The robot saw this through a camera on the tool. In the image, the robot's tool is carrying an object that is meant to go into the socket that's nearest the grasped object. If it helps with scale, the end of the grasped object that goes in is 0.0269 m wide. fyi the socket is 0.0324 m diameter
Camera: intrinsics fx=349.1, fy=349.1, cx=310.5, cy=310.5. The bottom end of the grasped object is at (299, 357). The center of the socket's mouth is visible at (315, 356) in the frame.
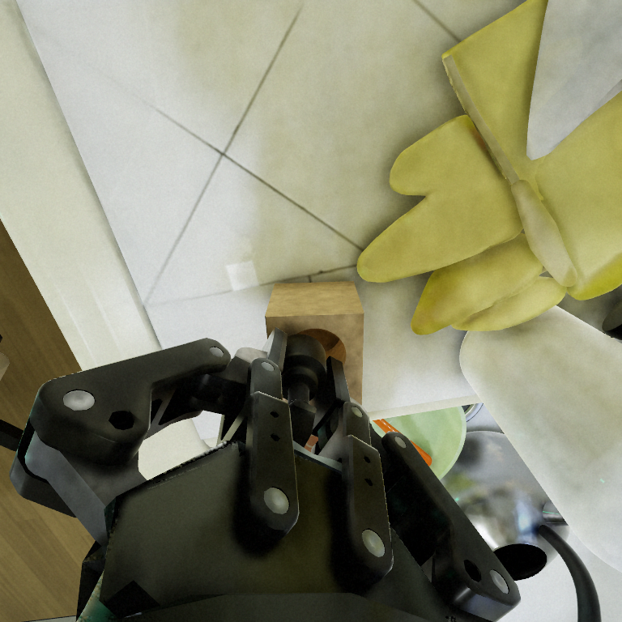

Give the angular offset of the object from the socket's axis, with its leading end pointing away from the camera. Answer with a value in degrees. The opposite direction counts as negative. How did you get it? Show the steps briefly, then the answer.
If it were straight, the object would be seen about 31° from end-on
It's seen about 28° from end-on
Its tail end leans 31 - 28 = 3° towards the camera, so its leading end points away from the camera
Answer: 3
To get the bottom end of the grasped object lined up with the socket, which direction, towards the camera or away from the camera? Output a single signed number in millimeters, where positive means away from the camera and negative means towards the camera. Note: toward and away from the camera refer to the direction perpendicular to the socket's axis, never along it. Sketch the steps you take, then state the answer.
Leading end at (299, 357), socket at (315, 356)
Gap along the axis ≈ 2.3 mm
Pushed straight in, it lands at (299, 354)
Its miss has a component of 0.9 px towards the camera
Scale that way ≈ 1.66 px/mm
Offset = 0.9 / 1.66 = 0.5 mm
Answer: 0.5
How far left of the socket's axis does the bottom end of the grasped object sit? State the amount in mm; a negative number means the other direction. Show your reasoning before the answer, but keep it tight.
Leading end at (299, 357), socket at (315, 356)
Gap along the axis ≈ 2.3 mm
Pushed straight in, it lands at (299, 354)
Its miss has a component of 15.3 px left
Scale that way ≈ 1.91 px/mm
Offset = 15.3 / 1.91 = 8.0 mm
Answer: 8.0
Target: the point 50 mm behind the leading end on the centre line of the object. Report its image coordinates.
(295, 419)
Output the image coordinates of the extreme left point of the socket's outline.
(284, 355)
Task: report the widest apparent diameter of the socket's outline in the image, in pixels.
62 px
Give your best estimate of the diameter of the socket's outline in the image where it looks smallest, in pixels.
53 px
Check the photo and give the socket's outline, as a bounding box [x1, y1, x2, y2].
[284, 328, 346, 381]
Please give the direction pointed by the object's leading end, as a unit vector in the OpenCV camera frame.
[0.00, -0.35, 0.94]
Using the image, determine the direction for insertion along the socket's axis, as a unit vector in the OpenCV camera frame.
[0.00, -0.40, 0.92]
